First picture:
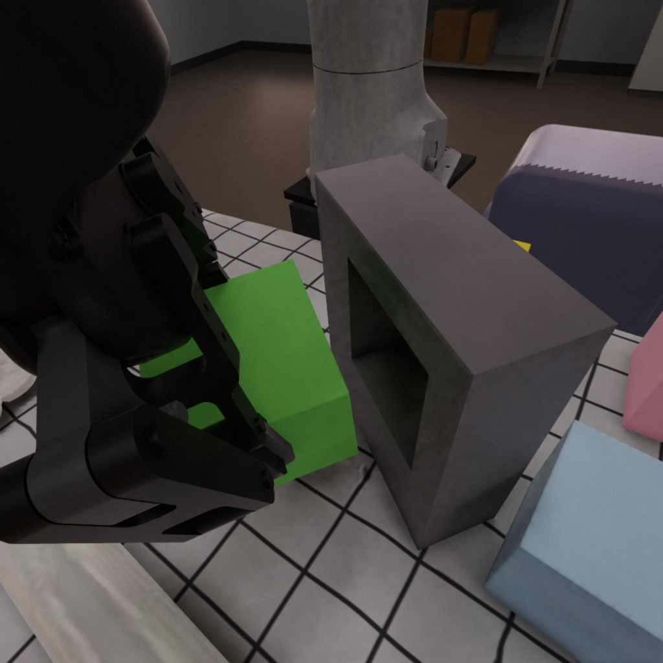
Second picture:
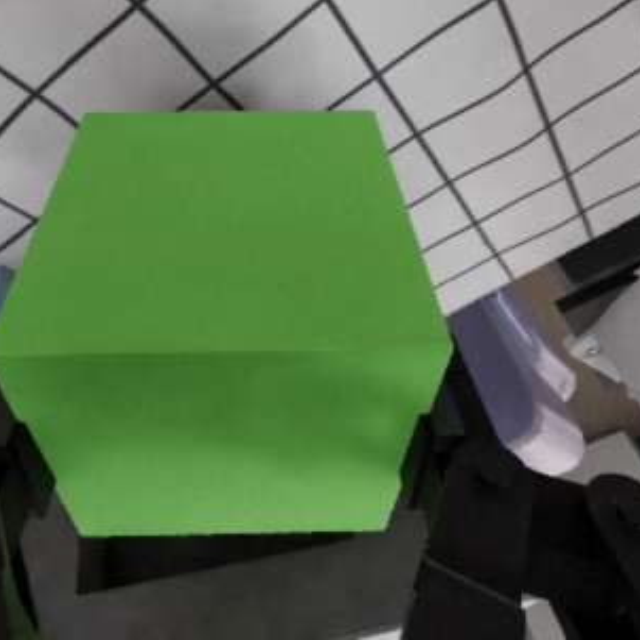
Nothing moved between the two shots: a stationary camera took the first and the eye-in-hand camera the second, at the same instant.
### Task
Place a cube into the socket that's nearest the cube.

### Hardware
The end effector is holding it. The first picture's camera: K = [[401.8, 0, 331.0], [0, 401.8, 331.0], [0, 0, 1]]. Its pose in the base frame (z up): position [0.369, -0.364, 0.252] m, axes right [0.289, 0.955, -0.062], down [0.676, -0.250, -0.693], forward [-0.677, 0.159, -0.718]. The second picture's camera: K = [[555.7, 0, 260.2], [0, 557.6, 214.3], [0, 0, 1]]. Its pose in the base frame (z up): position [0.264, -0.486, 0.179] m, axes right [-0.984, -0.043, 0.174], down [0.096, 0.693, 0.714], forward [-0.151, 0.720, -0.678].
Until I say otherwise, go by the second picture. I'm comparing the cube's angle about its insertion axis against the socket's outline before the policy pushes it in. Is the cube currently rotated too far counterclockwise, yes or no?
No.

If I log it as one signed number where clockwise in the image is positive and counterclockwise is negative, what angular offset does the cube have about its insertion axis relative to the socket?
9°

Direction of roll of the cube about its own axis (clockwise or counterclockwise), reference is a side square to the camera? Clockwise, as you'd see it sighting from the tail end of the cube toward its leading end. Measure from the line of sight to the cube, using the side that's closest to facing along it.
Clockwise

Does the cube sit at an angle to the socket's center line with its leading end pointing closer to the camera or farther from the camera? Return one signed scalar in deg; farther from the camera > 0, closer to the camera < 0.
-6

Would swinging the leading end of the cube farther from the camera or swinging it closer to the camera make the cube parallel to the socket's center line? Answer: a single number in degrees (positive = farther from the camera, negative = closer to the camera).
6

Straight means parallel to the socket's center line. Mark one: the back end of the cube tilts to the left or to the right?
right

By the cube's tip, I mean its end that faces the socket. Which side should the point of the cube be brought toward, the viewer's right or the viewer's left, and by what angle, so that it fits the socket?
The viewer's right, 2°

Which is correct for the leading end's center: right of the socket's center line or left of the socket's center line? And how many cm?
Right, 1.02 cm

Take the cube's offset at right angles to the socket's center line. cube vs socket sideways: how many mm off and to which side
10.2 mm, right

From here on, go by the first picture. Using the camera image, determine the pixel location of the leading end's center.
(327, 360)

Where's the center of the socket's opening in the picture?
(379, 364)

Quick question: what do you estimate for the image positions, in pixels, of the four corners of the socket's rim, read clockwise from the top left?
(347, 256), (429, 374), (411, 471), (351, 359)

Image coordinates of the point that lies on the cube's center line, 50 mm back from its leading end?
(222, 398)

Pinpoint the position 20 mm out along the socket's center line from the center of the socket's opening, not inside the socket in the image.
(338, 378)

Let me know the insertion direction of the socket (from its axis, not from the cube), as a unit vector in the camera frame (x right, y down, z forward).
[0.94, -0.29, 0.20]

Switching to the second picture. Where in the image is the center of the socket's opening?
(204, 430)

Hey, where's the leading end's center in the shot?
(235, 398)

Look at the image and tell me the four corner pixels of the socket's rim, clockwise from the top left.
(87, 345), (296, 312), (355, 538), (76, 596)

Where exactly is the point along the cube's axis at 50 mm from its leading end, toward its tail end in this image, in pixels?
(229, 273)

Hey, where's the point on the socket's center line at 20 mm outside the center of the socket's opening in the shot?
(198, 401)

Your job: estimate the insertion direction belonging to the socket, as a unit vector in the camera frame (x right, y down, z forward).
[0.01, 0.69, 0.73]

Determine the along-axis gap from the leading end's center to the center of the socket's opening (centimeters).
2.17 cm

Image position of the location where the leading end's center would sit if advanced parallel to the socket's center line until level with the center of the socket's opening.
(238, 429)

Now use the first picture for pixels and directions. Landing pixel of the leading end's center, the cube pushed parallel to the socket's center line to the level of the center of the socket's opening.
(370, 346)

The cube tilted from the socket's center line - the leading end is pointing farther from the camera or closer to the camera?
Closer

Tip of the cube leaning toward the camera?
Yes
